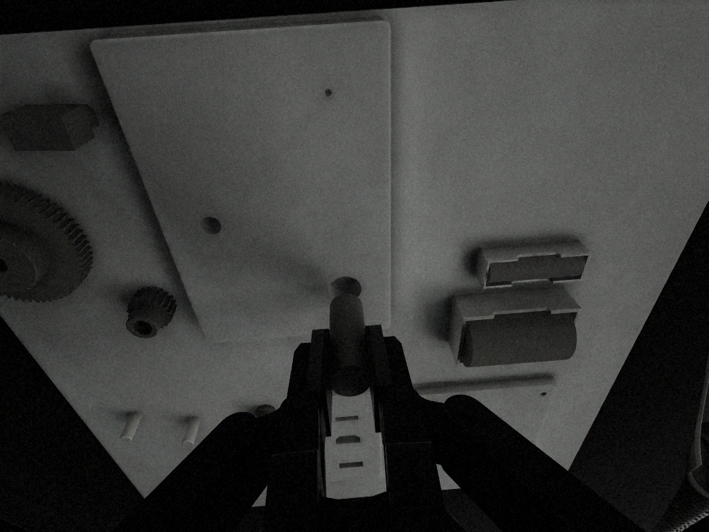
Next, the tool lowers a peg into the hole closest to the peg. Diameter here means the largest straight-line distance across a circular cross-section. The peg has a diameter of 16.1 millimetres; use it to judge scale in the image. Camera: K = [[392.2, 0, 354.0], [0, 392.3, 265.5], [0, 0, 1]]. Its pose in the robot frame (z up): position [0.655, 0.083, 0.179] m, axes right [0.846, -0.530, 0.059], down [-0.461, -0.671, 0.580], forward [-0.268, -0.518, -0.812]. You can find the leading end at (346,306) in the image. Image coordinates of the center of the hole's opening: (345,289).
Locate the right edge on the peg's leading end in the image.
(362,305)
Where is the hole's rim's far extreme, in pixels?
(345,301)
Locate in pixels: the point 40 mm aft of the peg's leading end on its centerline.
(349,365)
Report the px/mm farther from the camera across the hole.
1.5
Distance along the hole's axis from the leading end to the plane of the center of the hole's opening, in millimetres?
15.6 mm
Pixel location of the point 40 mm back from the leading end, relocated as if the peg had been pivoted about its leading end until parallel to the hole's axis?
(350,372)
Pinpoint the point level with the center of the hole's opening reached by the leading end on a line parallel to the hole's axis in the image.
(345,286)
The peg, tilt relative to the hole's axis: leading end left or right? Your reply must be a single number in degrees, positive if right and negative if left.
0
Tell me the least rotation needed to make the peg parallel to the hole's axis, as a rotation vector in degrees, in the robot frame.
[6, -3, 0]
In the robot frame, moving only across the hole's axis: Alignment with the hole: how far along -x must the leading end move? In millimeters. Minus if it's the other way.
0.9
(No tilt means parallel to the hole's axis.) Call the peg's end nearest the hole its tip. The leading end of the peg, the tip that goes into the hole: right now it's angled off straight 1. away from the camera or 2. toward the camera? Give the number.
1
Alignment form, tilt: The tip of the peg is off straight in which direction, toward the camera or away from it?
The tip is off straight by 6° away from the camera.
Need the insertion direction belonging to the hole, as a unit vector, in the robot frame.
[0.00, 0.00, -1.00]
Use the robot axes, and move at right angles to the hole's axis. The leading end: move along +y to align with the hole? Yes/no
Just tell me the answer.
no
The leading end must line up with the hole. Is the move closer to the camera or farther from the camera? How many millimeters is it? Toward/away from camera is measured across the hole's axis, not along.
farther, 1.8 mm
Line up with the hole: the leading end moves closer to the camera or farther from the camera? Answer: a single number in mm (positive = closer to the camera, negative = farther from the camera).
-1.8
